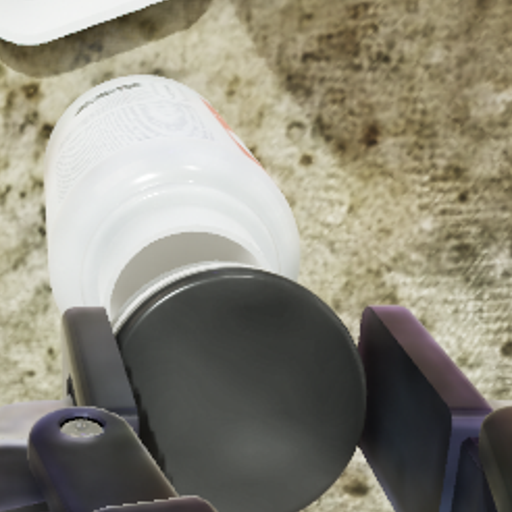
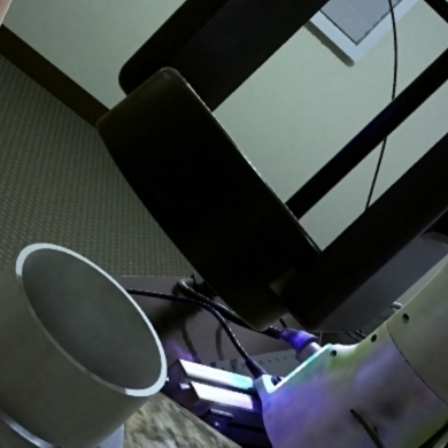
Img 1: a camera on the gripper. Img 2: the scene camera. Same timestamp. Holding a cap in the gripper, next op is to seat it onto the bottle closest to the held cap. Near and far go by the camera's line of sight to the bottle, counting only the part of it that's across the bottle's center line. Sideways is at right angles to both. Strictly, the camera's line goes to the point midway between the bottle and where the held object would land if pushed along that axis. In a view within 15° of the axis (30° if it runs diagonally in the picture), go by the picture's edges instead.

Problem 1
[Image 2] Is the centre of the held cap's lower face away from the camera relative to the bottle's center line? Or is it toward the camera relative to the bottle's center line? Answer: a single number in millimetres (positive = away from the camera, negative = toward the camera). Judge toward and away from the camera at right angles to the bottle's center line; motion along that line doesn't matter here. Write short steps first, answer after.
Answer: Image 2: leading end at (178, 226), bottle at (93, 315)
Image 1: leading end at (217, 383), bottle at (190, 308)
Let g be the gap along the axis, d the offset away from image 2's camera, and s the offset to the right in image 2
s ≈ -0.5 mm
In image 2 it looks 18.3 mm out along the axis: 0.89 g + 0.45 d = 18.3
In image 1 it looks 12.8 mm out along the axis: 0.39 g - 0.92 d - 0.06 s = 12.8
Solving: g = 22.7 mm, d = -4.3 mm
Answer: -4.3
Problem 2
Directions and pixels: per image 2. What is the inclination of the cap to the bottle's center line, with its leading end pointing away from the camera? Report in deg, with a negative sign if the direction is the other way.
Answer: -13
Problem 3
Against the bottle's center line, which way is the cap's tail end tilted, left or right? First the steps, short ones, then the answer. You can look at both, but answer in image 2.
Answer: Leading end at (178, 226)
10 mm back along its center line: (230, 184)
If it were straight, that would be at (224, 180)
The difference has a component of 7.8 px right
At about 6.74 px/mm, that's 7.8 / 6.74 = 1.2 mm
Its tail end leans asin(1.2 / 10) = 7° that way, so its leading end points left
Answer: Right
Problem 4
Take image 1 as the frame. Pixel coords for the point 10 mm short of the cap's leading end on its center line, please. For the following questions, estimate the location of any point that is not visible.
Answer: (229, 396)
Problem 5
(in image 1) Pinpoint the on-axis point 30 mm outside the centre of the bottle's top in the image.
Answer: (217, 380)
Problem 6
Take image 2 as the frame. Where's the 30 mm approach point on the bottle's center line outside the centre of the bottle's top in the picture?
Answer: (219, 189)
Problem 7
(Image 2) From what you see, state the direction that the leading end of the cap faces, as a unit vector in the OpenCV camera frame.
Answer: [-0.78, 0.62, 0.07]
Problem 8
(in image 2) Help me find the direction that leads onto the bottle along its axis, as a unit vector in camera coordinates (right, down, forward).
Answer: [-0.67, 0.69, 0.28]
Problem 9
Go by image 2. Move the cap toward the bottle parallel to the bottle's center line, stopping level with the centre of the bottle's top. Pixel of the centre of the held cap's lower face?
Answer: (83, 322)
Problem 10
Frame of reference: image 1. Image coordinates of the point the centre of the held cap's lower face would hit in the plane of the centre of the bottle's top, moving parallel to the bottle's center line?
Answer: (197, 329)
